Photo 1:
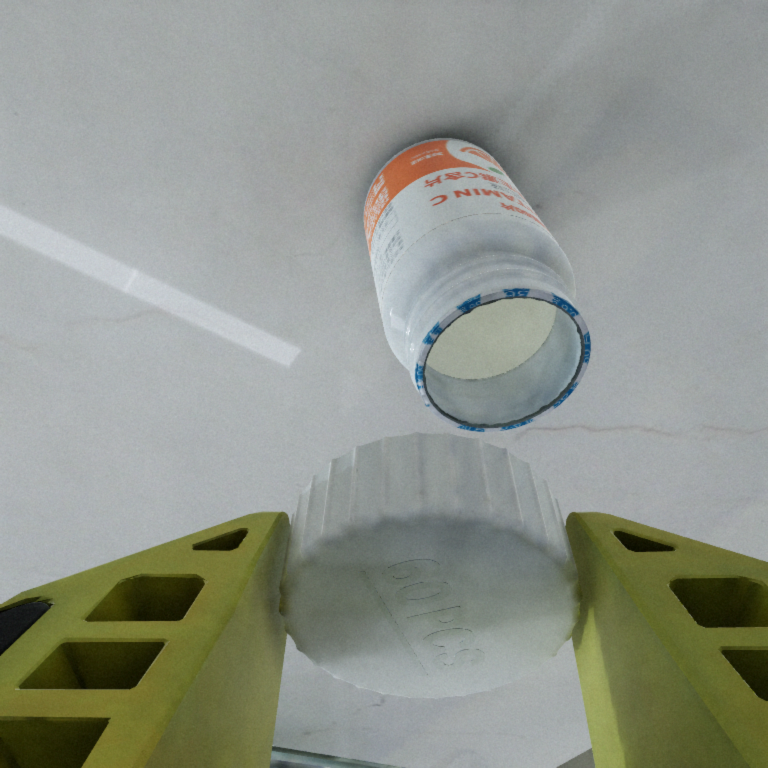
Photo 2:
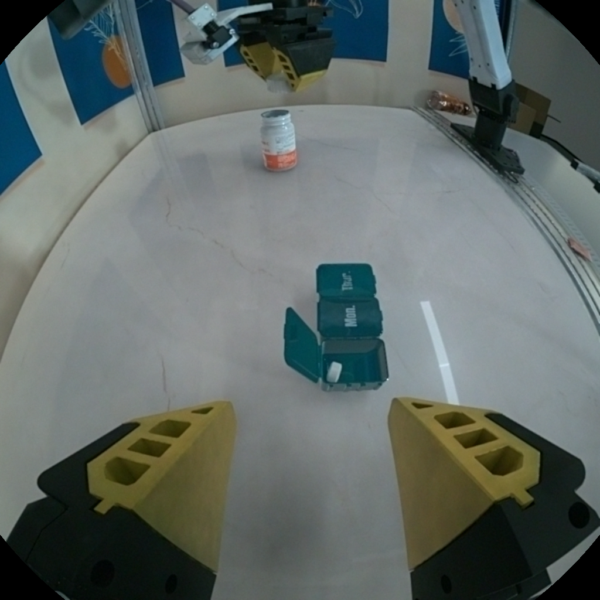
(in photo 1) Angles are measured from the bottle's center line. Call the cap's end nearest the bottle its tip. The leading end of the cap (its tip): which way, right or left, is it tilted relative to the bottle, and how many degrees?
Right, 5.7°
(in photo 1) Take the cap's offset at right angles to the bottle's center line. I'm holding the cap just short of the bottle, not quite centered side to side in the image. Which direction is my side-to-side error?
Leftward.
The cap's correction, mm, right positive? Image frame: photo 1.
22 mm
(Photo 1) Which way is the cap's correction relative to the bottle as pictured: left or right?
Right
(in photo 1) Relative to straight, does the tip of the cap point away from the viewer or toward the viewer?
away
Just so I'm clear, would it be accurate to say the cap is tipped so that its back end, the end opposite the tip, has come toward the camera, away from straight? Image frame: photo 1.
Yes
